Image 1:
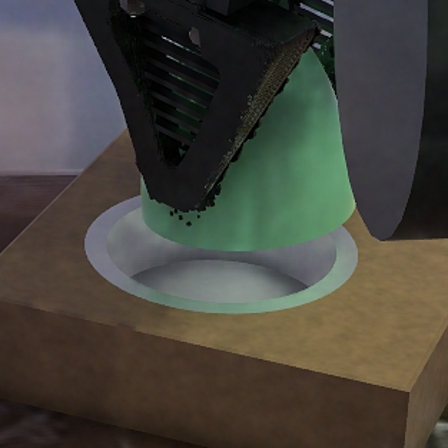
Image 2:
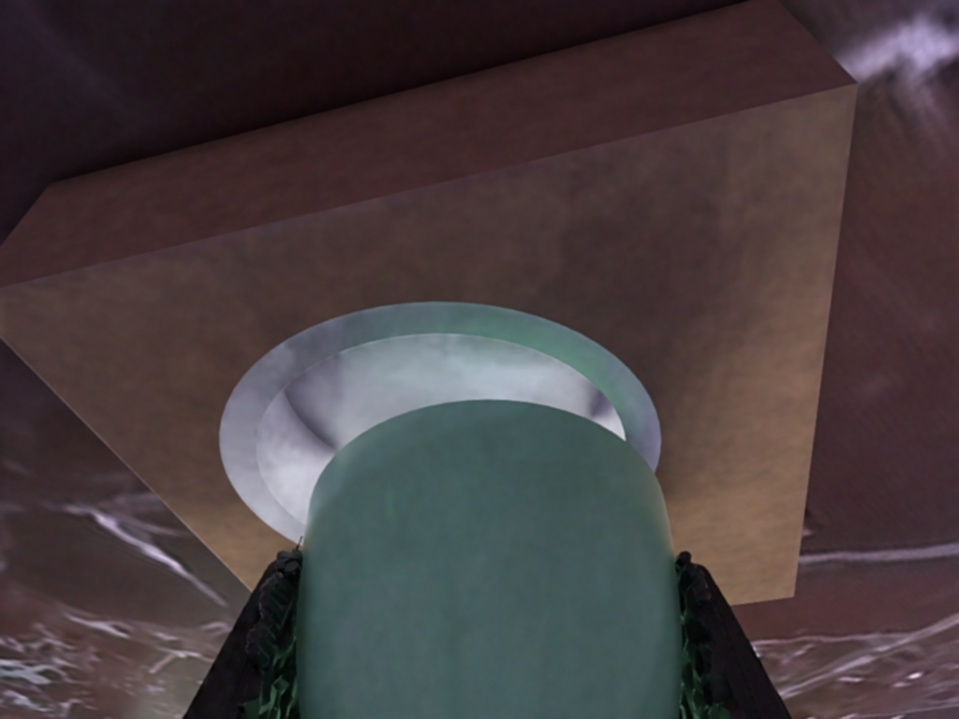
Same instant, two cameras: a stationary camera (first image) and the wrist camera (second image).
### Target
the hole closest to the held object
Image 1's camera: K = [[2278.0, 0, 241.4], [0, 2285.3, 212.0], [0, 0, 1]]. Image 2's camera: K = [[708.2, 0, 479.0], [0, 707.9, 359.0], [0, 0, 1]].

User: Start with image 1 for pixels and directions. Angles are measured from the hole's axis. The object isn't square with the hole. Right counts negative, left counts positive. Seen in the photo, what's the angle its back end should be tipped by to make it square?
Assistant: -6°
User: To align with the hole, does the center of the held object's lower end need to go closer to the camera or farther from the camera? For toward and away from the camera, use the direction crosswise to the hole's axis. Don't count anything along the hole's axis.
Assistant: Closer
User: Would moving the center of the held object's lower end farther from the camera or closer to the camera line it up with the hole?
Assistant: Closer
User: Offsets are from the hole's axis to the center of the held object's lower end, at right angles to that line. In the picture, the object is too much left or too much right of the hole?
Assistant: Too much right
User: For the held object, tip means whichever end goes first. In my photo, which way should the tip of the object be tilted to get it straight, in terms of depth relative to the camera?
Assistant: Away from the camera
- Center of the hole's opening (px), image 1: [221, 246]
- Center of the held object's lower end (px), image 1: [248, 205]
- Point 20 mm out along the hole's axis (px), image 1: [225, 183]
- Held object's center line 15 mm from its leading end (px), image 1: [245, 156]
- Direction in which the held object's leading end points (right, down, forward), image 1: [0.05, 0.91, 0.41]
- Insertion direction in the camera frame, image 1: [-0.05, 0.89, 0.45]
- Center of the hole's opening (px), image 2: [443, 468]
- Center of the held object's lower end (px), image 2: [486, 531]
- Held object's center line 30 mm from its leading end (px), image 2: [489, 705]
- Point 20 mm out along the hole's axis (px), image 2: [441, 569]
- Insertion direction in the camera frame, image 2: [-0.02, -0.70, 0.72]
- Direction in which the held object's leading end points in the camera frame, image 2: [0.00, -0.61, 0.79]
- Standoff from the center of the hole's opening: 11.1 mm
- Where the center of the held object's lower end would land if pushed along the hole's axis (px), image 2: [484, 479]
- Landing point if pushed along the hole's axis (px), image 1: [246, 240]
